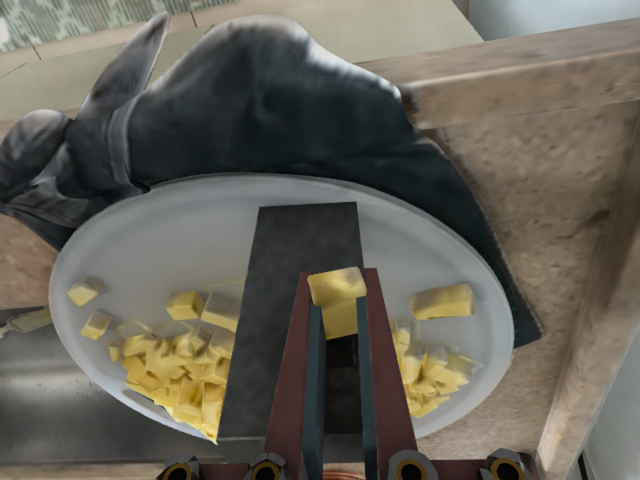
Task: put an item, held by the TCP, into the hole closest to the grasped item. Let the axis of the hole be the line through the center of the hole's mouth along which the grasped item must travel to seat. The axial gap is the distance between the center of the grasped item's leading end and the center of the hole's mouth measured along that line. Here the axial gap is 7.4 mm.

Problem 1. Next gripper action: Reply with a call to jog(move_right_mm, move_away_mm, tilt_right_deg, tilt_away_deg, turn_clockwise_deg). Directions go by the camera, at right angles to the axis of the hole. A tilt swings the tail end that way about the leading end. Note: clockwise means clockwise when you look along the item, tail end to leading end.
jog(-6.5, -4.3, 0, 0, 12)
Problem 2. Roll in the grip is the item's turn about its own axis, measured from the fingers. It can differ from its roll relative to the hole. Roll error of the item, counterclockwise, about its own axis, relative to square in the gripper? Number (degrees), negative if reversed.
14
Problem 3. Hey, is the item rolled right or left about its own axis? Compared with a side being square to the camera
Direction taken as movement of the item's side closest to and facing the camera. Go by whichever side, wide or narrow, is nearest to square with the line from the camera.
right
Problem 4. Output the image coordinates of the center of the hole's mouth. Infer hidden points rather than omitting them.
(322,346)
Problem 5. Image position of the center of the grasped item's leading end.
(339,322)
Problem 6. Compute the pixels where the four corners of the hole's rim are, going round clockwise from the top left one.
(292,327), (352,325), (355,367), (290,369)
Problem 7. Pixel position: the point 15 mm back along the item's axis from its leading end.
(337,293)
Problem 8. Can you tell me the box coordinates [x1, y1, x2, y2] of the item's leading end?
[310, 303, 369, 342]
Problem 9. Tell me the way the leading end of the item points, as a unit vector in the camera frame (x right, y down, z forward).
[0.06, 0.76, 0.65]
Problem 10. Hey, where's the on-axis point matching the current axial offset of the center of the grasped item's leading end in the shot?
(321,333)
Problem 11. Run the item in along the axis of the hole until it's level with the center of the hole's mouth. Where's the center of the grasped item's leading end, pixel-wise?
(339,335)
